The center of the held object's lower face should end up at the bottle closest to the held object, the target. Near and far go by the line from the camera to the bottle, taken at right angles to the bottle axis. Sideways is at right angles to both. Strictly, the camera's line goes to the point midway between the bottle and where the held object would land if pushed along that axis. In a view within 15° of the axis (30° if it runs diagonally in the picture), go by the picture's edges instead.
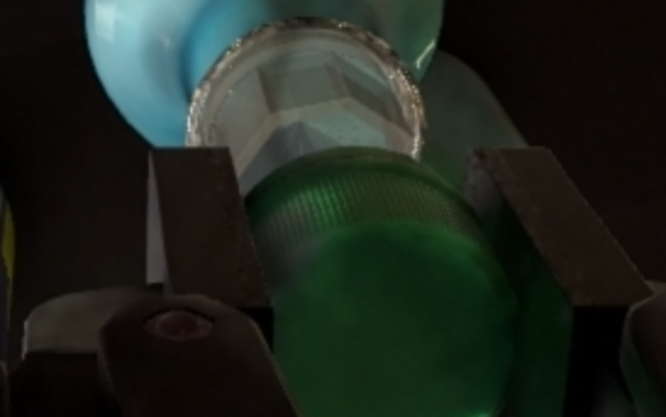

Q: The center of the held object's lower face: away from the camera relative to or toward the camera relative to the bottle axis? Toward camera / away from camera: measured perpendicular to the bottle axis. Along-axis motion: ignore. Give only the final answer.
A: away
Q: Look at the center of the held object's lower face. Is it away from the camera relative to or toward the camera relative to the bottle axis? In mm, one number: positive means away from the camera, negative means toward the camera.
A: 2.2
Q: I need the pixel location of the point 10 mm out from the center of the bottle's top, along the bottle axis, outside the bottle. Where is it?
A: [339, 232]
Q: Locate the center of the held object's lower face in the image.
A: [345, 266]
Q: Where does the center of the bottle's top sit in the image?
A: [326, 193]
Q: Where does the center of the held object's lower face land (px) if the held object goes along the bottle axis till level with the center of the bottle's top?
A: [327, 214]
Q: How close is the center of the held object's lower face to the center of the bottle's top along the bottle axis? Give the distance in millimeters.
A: 12.9 mm
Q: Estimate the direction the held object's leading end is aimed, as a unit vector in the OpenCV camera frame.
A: [0.01, -0.41, 0.91]
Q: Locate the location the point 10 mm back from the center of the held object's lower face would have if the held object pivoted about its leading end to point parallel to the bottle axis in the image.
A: [361, 312]
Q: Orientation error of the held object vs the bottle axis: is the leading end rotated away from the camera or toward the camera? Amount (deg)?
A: 0.6° toward
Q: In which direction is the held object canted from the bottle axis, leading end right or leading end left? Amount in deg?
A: 0.6° left
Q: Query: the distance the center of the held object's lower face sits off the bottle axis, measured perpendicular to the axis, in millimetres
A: 2.3
